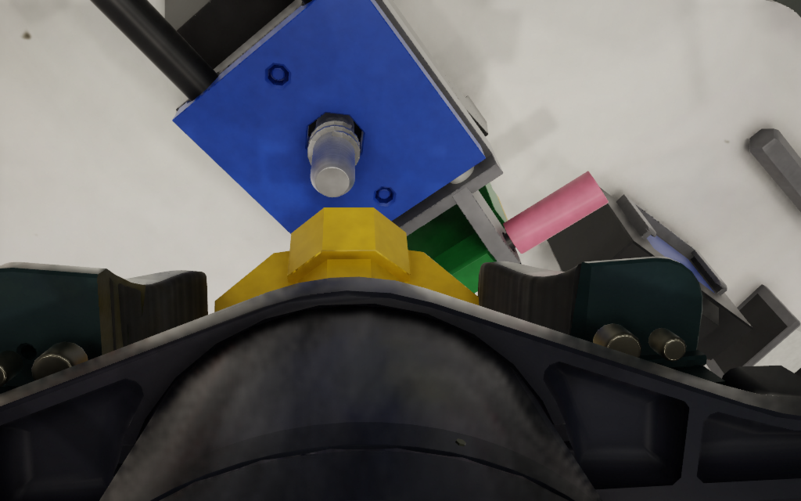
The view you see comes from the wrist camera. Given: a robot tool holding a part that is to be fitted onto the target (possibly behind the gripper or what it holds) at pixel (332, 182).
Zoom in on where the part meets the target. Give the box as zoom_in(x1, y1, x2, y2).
zoom_in(240, 130, 440, 330)
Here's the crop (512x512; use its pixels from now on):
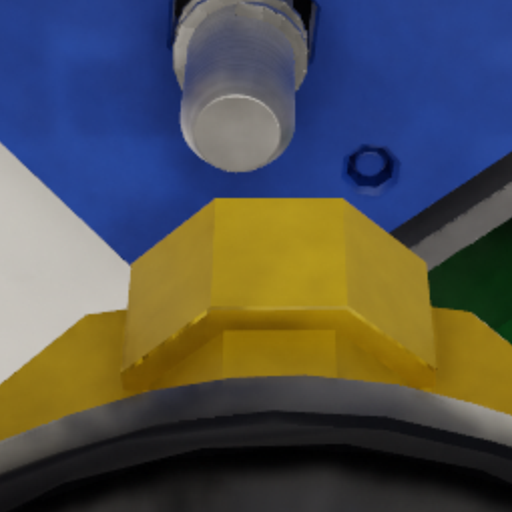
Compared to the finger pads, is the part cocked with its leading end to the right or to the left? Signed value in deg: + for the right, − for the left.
1
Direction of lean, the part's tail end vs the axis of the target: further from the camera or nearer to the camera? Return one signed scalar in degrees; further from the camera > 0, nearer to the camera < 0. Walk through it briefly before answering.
If it were straight, the part would be seen about 35° from end-on
It's seen about 45° from end-on
Its tail end leans 45 - 35 = 10° further from the camera, so its leading end points nearer to the camera
Final answer: 10
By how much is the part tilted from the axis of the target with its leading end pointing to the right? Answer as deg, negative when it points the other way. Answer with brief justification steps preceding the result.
Leading end at (280, 302)
10 mm back along its center line: (280, 363)
If it were straight, that would be at (280, 352)
The difference has a component of 0.5 px to the right
At about 8.78 px/mm, that's 0.5 / 8.78 = 0.1 mm
Its tail end leans asin(0.1 / 10) = 1° that way, so its leading end points to the left
Final answer: -1
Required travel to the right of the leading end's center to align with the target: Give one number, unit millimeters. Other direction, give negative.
-5.9
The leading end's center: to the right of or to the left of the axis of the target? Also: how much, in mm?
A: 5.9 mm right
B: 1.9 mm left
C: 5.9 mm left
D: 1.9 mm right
A
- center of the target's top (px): (237, 134)
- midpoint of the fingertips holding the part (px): (280, 446)
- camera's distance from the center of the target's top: 21.6 cm
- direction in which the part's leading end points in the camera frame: [-0.06, -0.71, 0.71]
